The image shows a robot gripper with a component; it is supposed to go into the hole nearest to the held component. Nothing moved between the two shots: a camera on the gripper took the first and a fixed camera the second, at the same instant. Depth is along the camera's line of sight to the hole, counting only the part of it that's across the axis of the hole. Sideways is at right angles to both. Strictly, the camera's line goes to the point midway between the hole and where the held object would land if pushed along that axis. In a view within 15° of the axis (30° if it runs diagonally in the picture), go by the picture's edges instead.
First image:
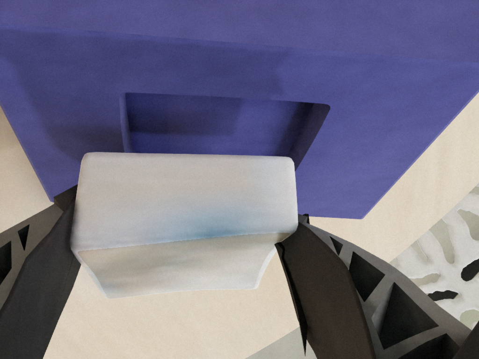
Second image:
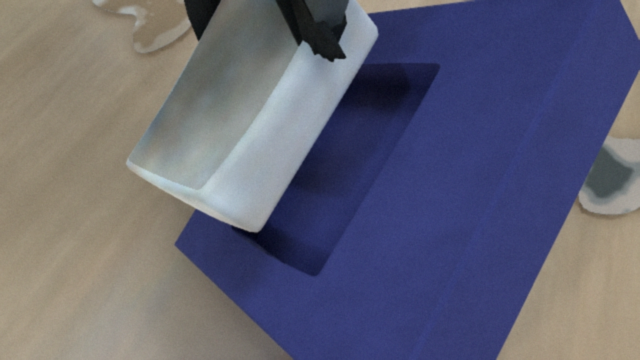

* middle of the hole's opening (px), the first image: [215, 154]
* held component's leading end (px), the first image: [187, 200]
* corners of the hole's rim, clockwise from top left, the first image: [114, 88], [332, 104], [284, 200], [130, 191]
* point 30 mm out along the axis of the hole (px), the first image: [211, 251]
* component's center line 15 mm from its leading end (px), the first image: [185, 250]
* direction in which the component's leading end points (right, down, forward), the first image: [0.00, -0.91, 0.41]
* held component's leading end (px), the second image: [273, 124]
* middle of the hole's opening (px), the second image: [322, 155]
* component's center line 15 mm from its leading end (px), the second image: [233, 94]
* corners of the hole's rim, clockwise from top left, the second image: [326, 62], [443, 63], [316, 289], [227, 228]
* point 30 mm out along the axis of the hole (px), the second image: [244, 97]
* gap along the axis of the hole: 15 mm
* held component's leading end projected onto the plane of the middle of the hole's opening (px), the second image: [309, 151]
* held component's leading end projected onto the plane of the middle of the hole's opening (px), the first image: [190, 152]

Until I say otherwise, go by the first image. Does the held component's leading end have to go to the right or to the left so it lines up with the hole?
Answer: right

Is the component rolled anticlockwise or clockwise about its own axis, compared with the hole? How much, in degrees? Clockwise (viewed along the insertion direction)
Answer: 1.4° anticlockwise

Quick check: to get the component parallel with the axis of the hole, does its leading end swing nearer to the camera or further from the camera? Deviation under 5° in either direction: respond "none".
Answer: none

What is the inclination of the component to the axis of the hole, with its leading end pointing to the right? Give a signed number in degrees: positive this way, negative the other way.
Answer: -1.2

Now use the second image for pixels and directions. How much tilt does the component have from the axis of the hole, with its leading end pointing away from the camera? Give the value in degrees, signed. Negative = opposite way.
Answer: 0.9

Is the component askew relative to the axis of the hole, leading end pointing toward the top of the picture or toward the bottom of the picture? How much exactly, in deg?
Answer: 1.0° down
